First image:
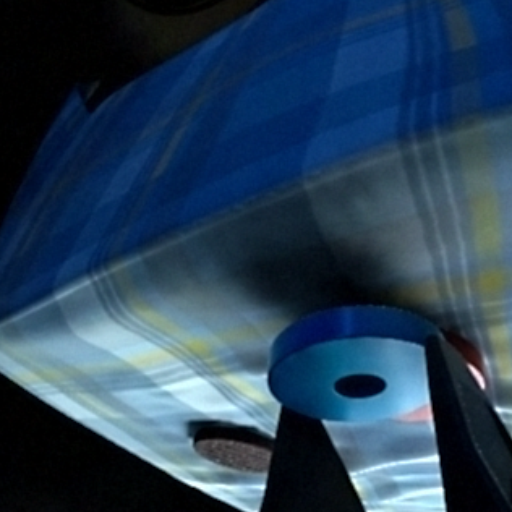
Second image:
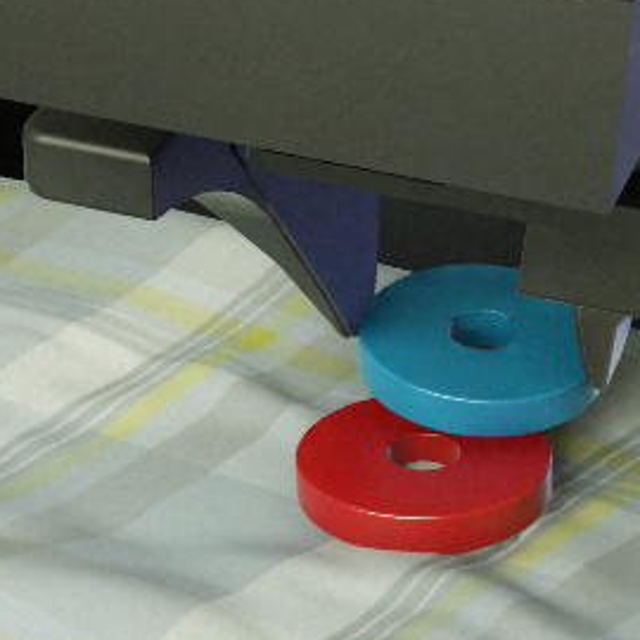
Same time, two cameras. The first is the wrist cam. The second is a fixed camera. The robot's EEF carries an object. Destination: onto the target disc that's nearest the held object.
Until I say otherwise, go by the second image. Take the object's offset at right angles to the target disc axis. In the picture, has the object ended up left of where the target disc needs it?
No

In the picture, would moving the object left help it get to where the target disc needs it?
Yes

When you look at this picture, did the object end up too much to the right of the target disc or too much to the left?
right

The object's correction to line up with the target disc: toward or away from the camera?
Toward

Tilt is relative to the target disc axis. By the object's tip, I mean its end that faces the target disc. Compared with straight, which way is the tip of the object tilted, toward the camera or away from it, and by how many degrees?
Away from the camera, 7°

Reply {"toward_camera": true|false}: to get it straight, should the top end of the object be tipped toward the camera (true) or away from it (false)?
{"toward_camera": false}

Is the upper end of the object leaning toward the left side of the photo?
No

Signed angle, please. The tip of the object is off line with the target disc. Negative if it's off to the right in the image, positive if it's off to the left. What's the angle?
3°
